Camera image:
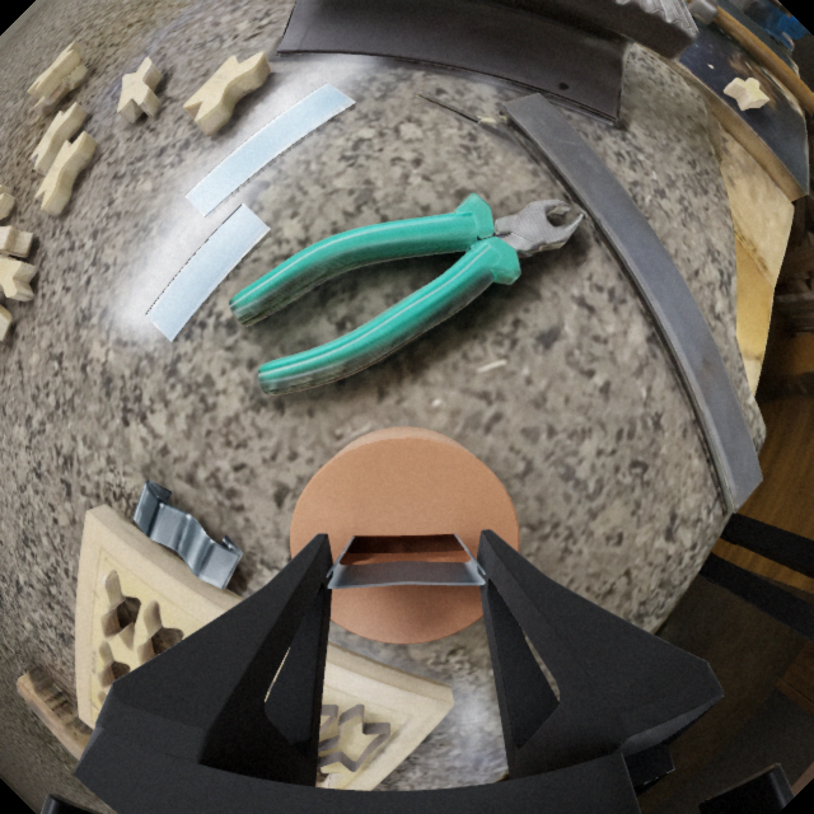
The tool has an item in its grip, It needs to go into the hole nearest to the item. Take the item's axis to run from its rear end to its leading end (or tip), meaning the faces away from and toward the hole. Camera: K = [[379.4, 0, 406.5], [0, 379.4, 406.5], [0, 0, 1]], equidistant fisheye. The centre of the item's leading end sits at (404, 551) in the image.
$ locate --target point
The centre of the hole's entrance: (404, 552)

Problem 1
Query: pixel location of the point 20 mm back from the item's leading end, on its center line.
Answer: (405, 568)
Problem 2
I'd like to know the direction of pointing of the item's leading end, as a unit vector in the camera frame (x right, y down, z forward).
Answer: [-0.02, 0.13, 0.99]
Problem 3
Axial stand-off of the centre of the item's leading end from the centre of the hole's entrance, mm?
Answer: 3.1 mm
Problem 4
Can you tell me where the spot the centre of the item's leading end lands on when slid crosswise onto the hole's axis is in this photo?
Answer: (404, 556)
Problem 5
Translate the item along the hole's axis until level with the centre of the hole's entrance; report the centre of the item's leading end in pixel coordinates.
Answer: (404, 547)
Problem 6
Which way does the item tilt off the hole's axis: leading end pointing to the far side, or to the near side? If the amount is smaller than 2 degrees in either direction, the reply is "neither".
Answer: far side
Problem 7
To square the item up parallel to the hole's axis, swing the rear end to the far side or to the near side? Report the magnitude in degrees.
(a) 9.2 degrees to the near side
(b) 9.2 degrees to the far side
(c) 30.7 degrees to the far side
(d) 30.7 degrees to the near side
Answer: b
